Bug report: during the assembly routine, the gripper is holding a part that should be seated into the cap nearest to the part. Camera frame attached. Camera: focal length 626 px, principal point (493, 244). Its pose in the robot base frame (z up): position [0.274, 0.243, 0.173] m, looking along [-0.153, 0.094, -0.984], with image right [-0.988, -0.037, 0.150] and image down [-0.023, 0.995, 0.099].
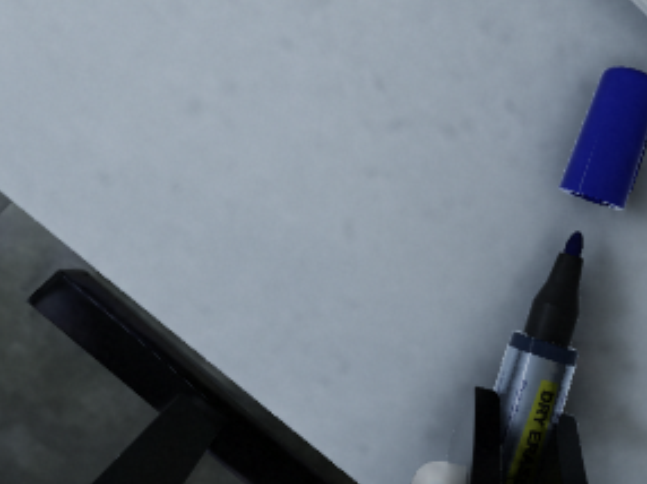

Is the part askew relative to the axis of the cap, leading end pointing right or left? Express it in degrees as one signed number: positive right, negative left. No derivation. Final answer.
-2

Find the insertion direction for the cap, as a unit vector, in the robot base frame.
[-0.29, -0.96, 0.00]

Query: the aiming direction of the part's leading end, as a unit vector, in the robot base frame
[-0.29, -0.95, -0.13]

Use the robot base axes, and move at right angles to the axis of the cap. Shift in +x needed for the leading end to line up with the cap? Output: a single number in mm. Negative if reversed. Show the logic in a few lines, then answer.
Move right ≈ 0.1 mm, along [-0.91, 0.28, 0.29]
Move away from the camera ≈ 1.7 mm, along [-0.28, 0.09, -0.96]
x: 0.1 × -0.91 + 1.7 × -0.28 = -0.6 mm
Answer: -0.6

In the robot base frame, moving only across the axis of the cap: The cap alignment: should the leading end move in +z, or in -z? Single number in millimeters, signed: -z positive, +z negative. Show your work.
Move right ≈ 0.1 mm, along [-0.91, 0.28, 0.29]
Move away from the camera ≈ 1.7 mm, along [-0.28, 0.09, -0.96]
z: 0.1 × 0.29 + 1.7 × -0.96 = -1.6 mm
Answer: 1.6
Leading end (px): (579, 231)
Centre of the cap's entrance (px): (590, 199)
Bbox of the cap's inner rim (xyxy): [566, 191, 614, 207]
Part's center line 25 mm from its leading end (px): (551, 321)
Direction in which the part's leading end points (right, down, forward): [0.30, -0.95, 0.09]

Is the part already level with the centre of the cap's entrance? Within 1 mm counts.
No
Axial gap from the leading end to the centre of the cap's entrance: 9.1 mm
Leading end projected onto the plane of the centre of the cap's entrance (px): (590, 198)
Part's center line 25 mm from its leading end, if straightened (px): (548, 319)
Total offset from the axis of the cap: 1.8 mm
